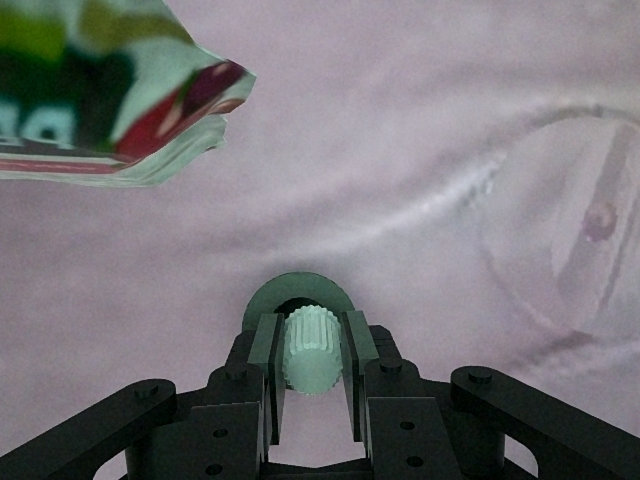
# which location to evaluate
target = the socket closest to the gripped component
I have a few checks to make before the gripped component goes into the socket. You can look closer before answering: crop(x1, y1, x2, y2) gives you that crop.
crop(240, 280, 380, 420)
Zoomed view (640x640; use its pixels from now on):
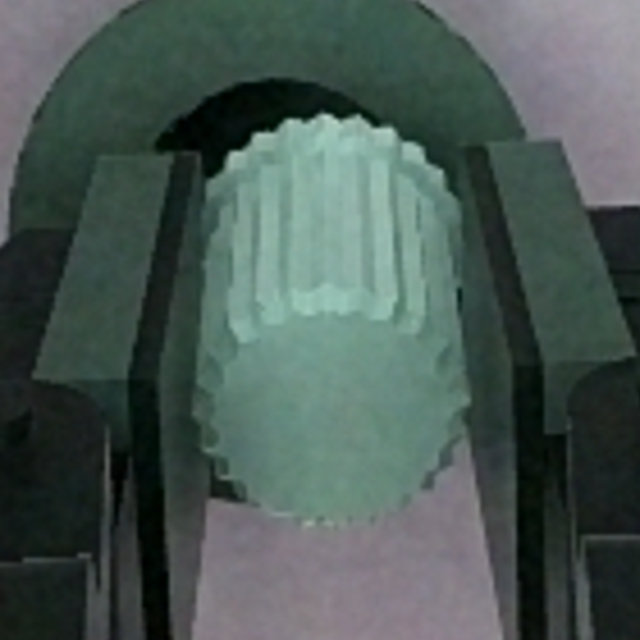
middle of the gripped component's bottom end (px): (328, 237)
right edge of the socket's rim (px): (428, 230)
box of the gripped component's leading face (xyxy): [193, 112, 463, 358]
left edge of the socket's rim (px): (124, 230)
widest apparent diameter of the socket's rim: 308 px
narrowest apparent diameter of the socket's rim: 301 px
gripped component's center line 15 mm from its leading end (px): (330, 346)
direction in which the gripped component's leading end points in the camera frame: [-0.02, -0.28, 0.96]
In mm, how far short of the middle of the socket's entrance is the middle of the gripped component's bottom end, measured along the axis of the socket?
Can't tell exactly from nearly end-on: roughly 0 to 10 mm. A side view would help.
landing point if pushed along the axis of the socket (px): (327, 231)
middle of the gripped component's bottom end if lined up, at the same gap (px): (275, 236)
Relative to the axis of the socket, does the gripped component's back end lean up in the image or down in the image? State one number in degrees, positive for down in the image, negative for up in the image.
23
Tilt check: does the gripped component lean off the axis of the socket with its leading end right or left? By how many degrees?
0°
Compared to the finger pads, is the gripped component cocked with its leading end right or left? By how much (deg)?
0°
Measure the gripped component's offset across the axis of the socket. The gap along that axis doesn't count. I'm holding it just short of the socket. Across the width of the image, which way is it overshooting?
To the right.
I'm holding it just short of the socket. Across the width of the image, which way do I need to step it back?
To the left.
